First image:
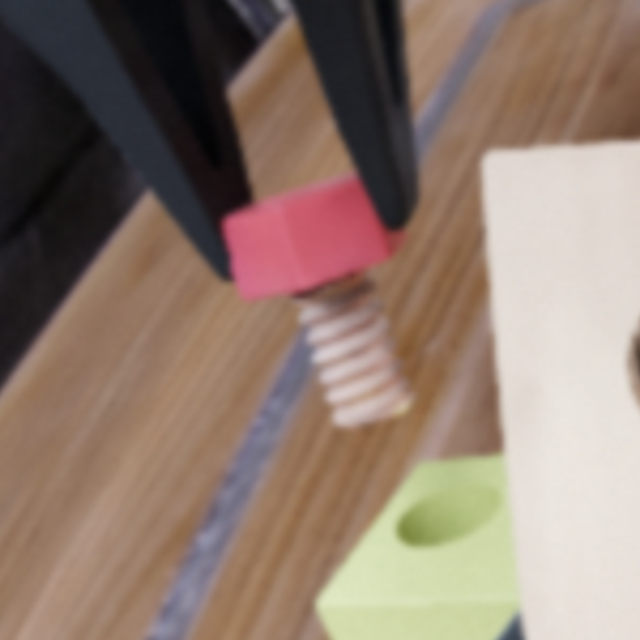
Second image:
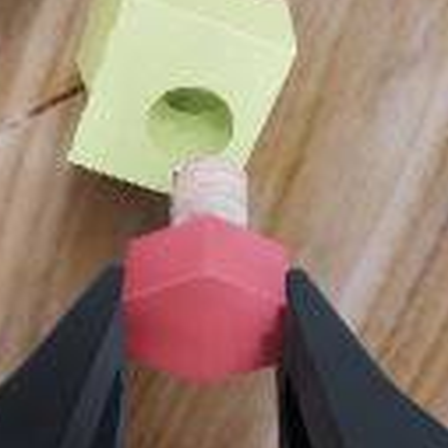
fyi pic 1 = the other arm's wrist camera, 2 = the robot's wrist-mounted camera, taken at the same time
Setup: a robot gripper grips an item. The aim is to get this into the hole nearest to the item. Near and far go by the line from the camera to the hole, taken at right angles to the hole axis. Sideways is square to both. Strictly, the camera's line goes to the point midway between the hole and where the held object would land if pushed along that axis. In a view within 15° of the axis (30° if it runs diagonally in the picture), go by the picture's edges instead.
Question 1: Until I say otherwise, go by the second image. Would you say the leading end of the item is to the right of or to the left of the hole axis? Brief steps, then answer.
Leading end at [210, 177], hole at [190, 125]
Gap along the axis ≈ 18.6 mm
Pushed straight in, it lands at [211, 124]
Its miss has a component of 21.2 px right
Scale that way ≈ 5.32 px/mm
Offset = 21.2 / 5.32 = 4.0 mm
So: right
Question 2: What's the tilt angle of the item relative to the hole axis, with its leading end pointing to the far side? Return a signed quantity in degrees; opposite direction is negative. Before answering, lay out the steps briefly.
Leading end at [210, 177]
30 mm back along its center line: [205, 317]
If it were straight, that would be at [206, 296]
The difference has a component of 23.0 px to the far side
At about 5.29 px/mm, that's 23.0 / 5.29 = 4.3 mm
Its tail end leans asin(4.3 / 30) = 8° that way, so its leading end points to the near side
So: -8
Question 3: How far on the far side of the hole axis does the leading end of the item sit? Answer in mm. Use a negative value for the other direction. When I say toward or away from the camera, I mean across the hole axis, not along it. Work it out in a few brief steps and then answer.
The second image: leading end at [210, 177], hole at [190, 125]
The first image: leading end at [377, 415], hole at [448, 514]
Let g be the gap along the axis, d the offset away from the second image's camera, and s the offset to the right in the second image
s ≈ 4.0 mm
In the second image it looks 8.5 mm out along the axis: 0.48 g + 0.87 d - 0.02 s = 8.5
In the first image it looks 16.8 mm out along the axis: 0.89 g + 0.44 d + 0.14 s = 16.8
Solving: g = 18.4 mm, d = -0.3 mm
So: -0.3
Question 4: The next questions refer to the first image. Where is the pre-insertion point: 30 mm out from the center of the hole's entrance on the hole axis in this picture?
[375, 335]
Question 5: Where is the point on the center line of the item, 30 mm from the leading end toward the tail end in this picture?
[308, 214]
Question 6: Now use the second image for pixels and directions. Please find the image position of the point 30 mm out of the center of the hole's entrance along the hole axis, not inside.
[182, 218]
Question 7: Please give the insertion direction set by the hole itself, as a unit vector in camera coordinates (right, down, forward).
[0.00, -0.38, 0.93]
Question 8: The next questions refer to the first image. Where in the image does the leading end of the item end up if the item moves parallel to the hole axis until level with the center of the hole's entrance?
[422, 522]
